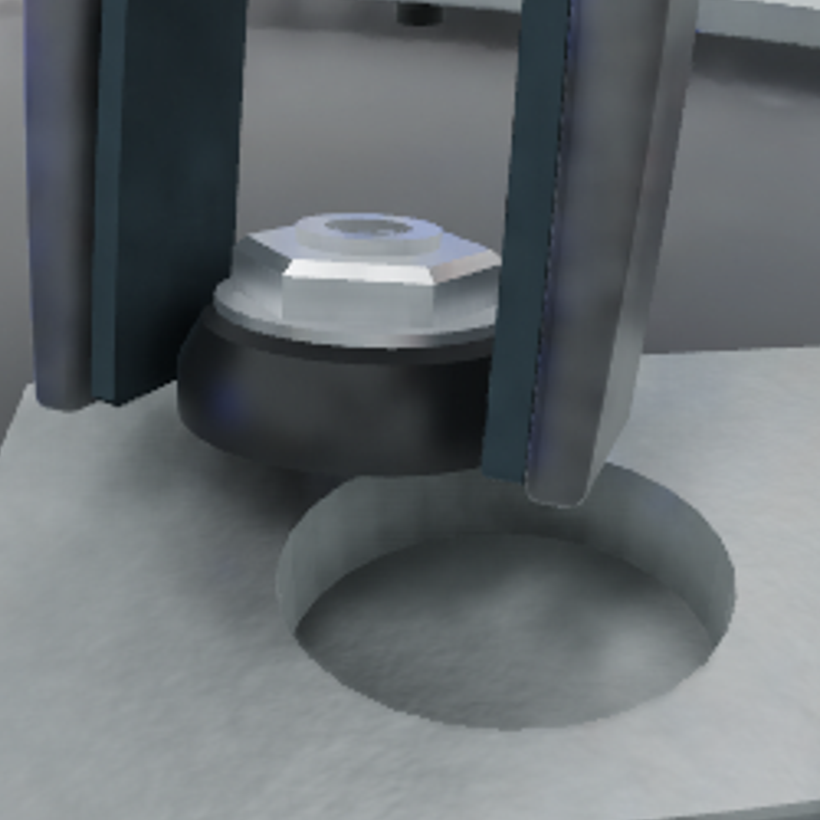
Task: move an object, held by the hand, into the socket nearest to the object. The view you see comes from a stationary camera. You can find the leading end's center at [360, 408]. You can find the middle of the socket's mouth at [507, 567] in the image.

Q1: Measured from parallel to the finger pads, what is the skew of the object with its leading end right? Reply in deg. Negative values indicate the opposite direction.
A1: 1
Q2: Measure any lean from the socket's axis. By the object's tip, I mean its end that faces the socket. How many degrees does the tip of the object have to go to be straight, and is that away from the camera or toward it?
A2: 11°, away from the camera
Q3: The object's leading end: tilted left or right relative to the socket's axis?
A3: Left
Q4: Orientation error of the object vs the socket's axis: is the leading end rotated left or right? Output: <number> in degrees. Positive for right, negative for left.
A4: -4
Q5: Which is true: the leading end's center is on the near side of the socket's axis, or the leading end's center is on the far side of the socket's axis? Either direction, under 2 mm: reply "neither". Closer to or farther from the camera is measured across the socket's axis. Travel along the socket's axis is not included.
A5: Far side
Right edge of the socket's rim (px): [732, 562]
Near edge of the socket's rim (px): [520, 730]
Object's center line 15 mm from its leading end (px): [368, 226]
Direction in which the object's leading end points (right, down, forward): [-0.03, 0.96, 0.28]
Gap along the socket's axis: 4.3 mm
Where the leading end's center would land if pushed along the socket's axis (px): [362, 453]
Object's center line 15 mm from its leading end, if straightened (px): [353, 237]
